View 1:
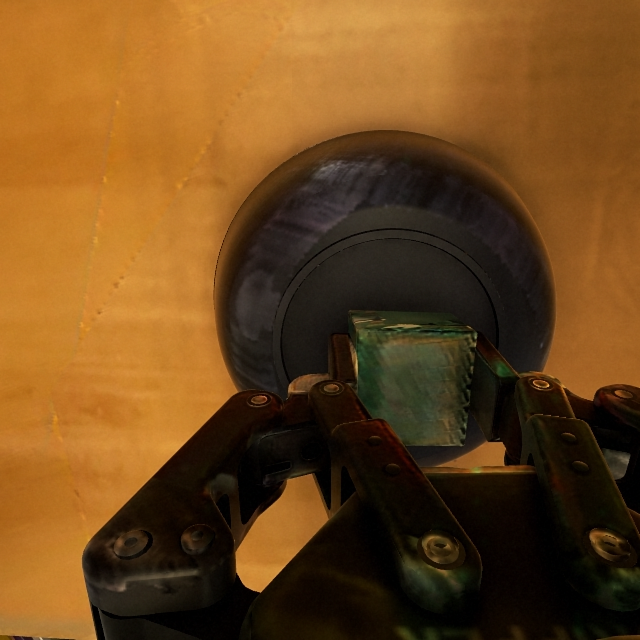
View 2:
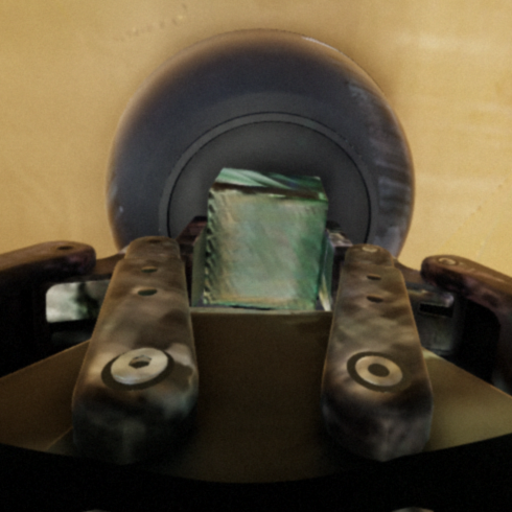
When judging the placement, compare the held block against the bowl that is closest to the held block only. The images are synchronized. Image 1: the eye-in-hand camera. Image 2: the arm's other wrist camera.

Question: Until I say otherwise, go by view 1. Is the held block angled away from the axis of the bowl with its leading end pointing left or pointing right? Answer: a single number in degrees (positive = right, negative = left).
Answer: -5

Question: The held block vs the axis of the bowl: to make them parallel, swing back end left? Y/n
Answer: Yes

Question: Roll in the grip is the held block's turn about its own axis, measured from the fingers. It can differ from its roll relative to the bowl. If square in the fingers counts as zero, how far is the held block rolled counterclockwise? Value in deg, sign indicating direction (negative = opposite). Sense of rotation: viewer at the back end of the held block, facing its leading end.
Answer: -2

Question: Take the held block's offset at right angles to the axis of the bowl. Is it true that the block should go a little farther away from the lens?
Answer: No
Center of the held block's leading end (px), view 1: [396, 362]
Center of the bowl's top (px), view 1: [384, 345]
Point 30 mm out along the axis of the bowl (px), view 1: [390, 376]
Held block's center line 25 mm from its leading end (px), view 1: [409, 388]
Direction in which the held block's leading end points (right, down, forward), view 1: [-0.02, -0.26, 0.97]
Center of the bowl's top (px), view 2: [275, 221]
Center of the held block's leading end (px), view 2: [268, 221]
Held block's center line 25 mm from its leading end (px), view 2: [266, 247]
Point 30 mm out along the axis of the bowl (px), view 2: [282, 248]
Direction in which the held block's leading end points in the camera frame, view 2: [-0.07, -0.27, 0.96]
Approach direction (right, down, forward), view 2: [-0.15, -0.25, 0.96]
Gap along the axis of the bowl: 0.0099 m
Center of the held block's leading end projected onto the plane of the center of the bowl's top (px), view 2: [266, 214]
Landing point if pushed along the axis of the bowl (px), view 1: [394, 352]
